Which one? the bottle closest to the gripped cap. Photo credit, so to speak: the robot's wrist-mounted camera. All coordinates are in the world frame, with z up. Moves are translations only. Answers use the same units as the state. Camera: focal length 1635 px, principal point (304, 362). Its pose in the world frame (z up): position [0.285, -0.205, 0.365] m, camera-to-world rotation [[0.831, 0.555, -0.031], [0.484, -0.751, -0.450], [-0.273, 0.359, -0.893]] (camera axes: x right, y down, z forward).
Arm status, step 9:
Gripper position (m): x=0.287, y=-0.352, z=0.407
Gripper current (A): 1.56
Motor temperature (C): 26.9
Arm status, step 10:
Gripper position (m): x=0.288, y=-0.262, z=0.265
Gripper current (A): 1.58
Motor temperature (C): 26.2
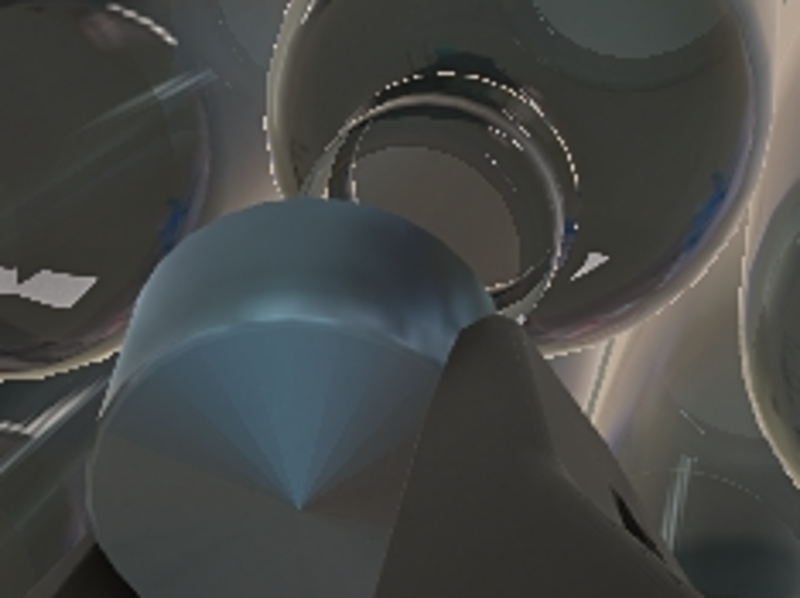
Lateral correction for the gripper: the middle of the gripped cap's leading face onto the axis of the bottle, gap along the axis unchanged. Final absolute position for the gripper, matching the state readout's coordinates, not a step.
x=0.289, y=-0.264, z=0.265

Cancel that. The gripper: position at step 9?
x=0.287, y=-0.352, z=0.407

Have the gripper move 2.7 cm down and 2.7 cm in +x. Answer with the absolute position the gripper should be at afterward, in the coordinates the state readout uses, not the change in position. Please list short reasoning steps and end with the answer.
Now at x=0.288, y=-0.262, z=0.265
Move by x=0.027, y=0.000, z=-0.027
x: 0.288 + 0.027 = 0.315
y: -0.262 + 0.000 = -0.262
z: 0.265 - 0.027 = 0.238
So: x=0.315, y=-0.262, z=0.238
